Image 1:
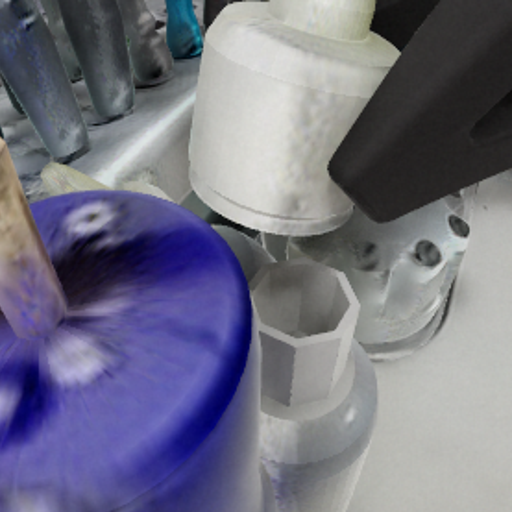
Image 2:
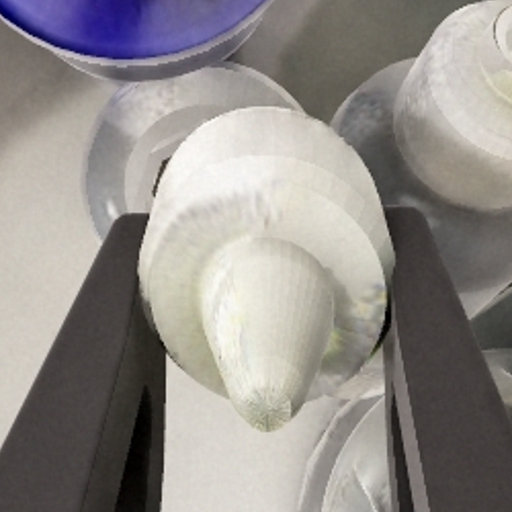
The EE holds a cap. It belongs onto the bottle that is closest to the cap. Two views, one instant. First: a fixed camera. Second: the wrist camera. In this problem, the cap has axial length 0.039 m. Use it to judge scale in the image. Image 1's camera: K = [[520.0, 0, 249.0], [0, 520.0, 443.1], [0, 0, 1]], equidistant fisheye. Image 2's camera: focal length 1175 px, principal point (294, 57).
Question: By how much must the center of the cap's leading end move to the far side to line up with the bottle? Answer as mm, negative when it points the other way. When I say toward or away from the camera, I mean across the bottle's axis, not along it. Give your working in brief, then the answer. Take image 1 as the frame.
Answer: Leading end at (274, 180), bottle at (301, 298)
Gap along the axis ≈ 19.3 mm
Pushed straight on, it lands at (271, 278)
Its miss has a component of 18.4 px to the far side
Scale that way ≈ 4.79 px/mm
Offset = 18.4 / 4.79 = 3.8 mm
Final answer: -3.8
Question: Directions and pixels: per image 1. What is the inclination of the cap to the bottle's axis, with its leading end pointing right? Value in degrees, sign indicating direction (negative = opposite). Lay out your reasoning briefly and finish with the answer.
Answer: Leading end at (274, 180)
20 mm back along its center line: (315, 41)
If it were straight, that would be at (276, 39)
The difference has a component of 38.8 px right
At about 9.51 px/mm, that's 38.8 / 9.51 = 4.1 mm
Its tail end leans asin(4.1 / 20) = 12° that way, so its leading end points left
Final answer: -12
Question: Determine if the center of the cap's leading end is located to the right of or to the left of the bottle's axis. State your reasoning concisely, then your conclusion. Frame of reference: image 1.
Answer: Leading end at (274, 180), bottle at (301, 298)
Gap along the axis ≈ 19.3 mm
Pushed straight on, it lands at (271, 278)
Its miss has a component of 30.7 px left
Scale that way ≈ 6.49 px/mm
Offset = 30.7 / 6.49 = 4.7 mm
Final answer: Left
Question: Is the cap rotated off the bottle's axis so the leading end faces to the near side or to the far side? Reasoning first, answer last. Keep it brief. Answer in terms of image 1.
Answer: If it were straight, the cap would be seen about 53° from end-on
It's seen about 58° from end-on
Its tail end leans 58 - 53 = 5° to the far side, so its leading end points to the near side
Final answer: Near side
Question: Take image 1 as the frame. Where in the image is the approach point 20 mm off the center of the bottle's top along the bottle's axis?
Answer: (311, 196)
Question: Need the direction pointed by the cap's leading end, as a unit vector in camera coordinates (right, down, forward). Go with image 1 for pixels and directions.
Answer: [-0.19, 0.45, 0.87]
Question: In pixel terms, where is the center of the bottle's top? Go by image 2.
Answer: (209, 204)
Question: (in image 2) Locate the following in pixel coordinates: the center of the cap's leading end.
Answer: (267, 213)
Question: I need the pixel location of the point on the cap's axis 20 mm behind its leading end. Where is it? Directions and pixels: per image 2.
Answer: (262, 291)
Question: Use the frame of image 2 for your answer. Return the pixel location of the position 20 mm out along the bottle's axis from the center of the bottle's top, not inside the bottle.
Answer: (208, 228)
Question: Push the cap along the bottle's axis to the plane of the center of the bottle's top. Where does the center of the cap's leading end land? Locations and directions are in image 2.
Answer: (259, 192)
